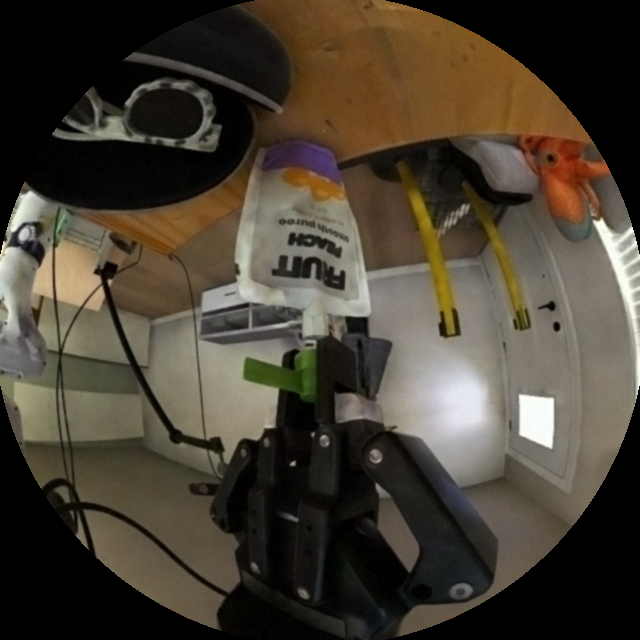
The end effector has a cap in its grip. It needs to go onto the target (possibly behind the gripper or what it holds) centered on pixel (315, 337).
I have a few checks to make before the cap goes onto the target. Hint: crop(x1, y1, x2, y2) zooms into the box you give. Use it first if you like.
crop(260, 320, 360, 420)
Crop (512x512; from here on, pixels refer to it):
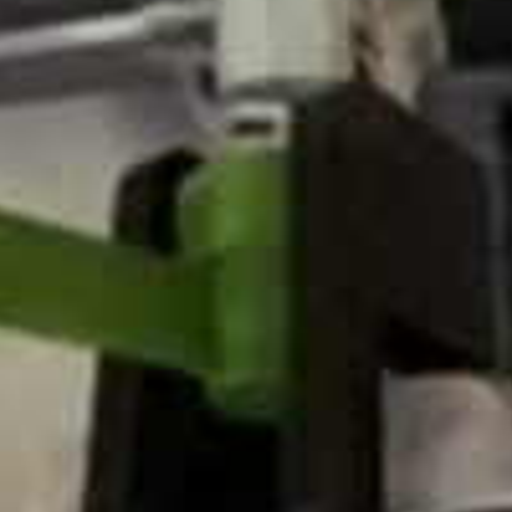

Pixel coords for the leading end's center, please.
(274, 195)

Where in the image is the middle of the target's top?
(285, 90)

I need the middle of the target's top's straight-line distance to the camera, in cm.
10.5 cm

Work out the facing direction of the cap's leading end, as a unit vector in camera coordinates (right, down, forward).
[-0.06, -0.78, 0.62]

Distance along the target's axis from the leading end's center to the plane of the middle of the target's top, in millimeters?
9.2 mm

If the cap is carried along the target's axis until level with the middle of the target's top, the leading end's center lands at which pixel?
(268, 96)

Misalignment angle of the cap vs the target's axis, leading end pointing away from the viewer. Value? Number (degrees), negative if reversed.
23

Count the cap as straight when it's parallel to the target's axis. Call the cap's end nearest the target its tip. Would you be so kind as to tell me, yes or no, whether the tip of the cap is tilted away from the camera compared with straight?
Yes

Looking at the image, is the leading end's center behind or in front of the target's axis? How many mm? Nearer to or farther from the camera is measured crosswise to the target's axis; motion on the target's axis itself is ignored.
Hard to tell from this view: probably between 6.0 mm in front and 5.0 mm behind. A closer look or another angle would help.
